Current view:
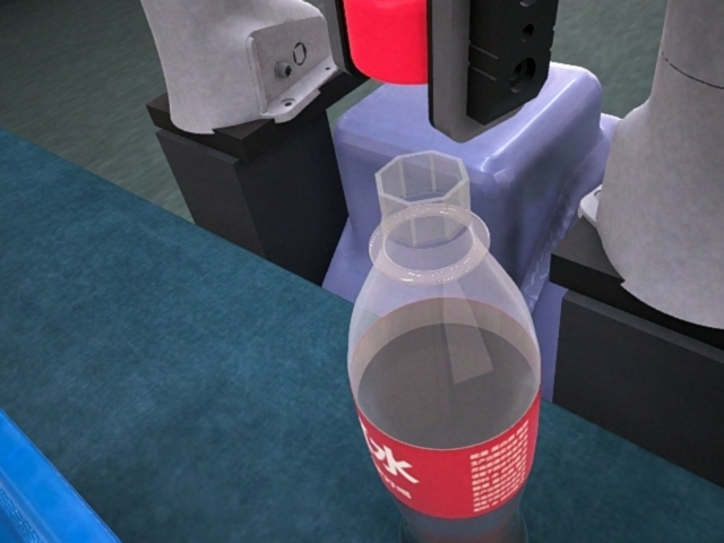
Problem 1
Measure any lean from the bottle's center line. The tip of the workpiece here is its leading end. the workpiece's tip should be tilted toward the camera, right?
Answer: yes

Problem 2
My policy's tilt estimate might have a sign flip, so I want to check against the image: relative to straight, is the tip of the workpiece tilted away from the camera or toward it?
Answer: The tip is tilted away from the camera.

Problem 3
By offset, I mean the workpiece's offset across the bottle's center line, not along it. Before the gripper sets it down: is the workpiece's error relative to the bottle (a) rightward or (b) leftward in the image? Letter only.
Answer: a

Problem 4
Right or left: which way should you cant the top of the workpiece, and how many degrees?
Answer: Left, 2.3 degrees
